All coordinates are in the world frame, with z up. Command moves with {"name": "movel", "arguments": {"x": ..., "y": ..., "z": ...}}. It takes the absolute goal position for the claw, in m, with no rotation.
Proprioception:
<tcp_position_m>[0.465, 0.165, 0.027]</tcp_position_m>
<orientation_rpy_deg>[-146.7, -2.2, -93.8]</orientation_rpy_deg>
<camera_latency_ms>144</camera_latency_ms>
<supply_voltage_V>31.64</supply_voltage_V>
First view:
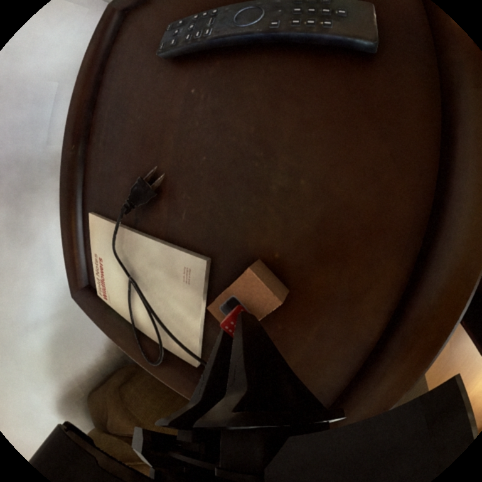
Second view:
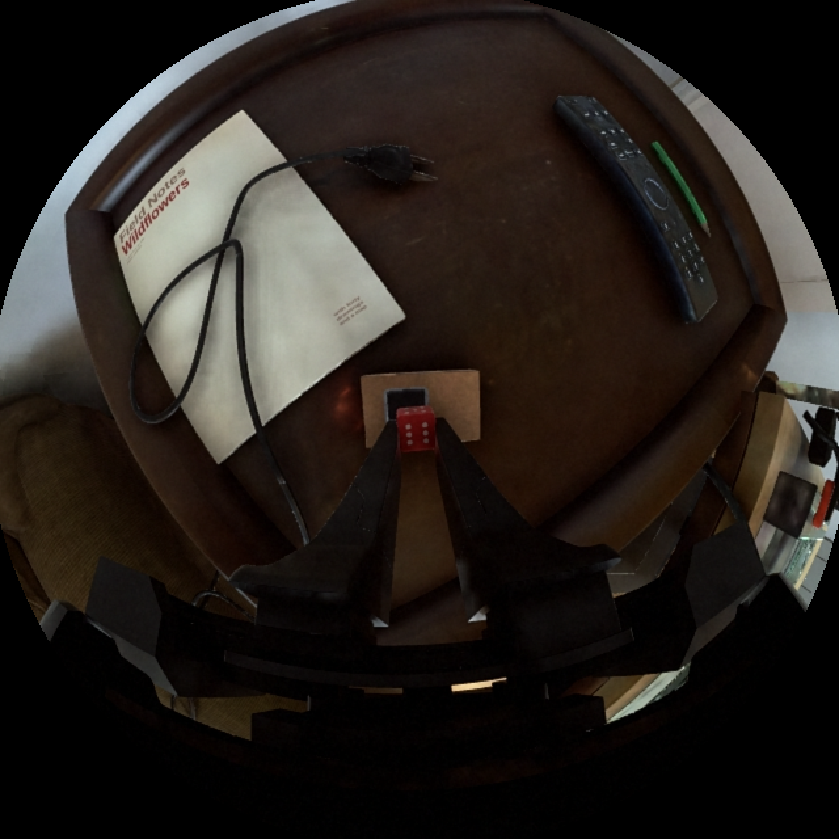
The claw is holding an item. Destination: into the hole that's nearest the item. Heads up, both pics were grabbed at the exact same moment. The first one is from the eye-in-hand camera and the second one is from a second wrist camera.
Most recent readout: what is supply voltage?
31.64 V
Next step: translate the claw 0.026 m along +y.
{"name": "movel", "arguments": {"x": 0.465, "y": 0.191, "z": 0.027}}
